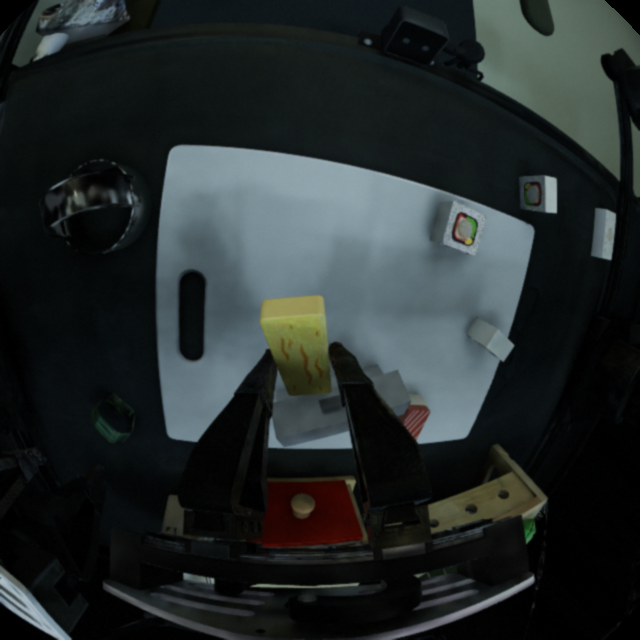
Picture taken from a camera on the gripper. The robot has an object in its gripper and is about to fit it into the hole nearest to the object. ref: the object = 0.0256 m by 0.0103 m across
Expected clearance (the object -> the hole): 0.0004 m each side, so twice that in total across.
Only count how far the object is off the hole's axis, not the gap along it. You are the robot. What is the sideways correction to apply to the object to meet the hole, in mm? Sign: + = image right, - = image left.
+16.9 mm
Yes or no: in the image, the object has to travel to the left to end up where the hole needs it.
No
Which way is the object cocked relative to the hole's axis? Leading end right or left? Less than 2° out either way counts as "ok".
ok
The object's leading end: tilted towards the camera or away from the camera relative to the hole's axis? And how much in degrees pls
1° towards
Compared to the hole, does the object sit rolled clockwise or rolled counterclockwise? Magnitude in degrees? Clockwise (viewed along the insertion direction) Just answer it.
11° clockwise
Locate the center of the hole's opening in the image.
(338, 402)
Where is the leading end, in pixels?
(309, 387)
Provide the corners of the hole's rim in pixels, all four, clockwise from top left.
(318, 400), (354, 390), (359, 404), (322, 414)
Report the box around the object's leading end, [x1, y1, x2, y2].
[289, 378, 331, 396]
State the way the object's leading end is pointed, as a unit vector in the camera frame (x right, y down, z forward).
[0.07, 0.60, 0.80]
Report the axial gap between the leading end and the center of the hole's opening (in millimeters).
32.1
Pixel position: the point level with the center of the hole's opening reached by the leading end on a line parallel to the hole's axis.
(314, 405)
